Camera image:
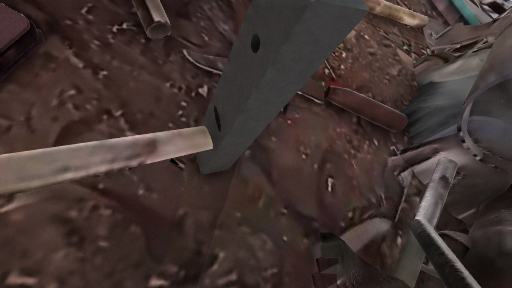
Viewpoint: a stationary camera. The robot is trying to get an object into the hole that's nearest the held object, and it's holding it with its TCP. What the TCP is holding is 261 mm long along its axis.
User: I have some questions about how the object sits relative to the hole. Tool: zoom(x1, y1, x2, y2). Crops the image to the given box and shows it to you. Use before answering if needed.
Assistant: zoom(130, 70, 270, 210)
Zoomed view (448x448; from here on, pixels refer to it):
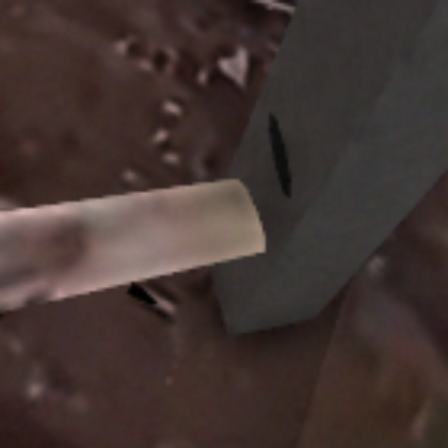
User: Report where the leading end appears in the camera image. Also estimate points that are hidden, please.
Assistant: (250, 214)
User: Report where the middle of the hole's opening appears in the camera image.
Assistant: (279, 155)
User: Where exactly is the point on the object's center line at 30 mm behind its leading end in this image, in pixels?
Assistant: (83, 245)
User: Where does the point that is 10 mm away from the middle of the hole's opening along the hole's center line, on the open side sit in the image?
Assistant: (227, 160)
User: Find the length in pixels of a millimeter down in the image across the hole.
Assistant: 5.4
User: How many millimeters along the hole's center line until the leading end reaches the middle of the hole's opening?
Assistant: 8.7 mm
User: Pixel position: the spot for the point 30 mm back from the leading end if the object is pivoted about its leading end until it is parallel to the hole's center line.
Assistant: (66, 239)
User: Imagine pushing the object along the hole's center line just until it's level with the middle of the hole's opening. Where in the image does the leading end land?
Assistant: (297, 208)
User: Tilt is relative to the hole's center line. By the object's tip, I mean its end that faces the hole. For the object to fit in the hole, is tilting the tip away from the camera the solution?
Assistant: No
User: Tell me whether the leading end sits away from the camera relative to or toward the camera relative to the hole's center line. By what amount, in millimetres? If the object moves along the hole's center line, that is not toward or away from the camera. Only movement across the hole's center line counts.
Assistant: Toward, 5.5 mm
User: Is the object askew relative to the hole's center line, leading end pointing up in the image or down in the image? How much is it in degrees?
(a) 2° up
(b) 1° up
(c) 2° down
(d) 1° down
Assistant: a
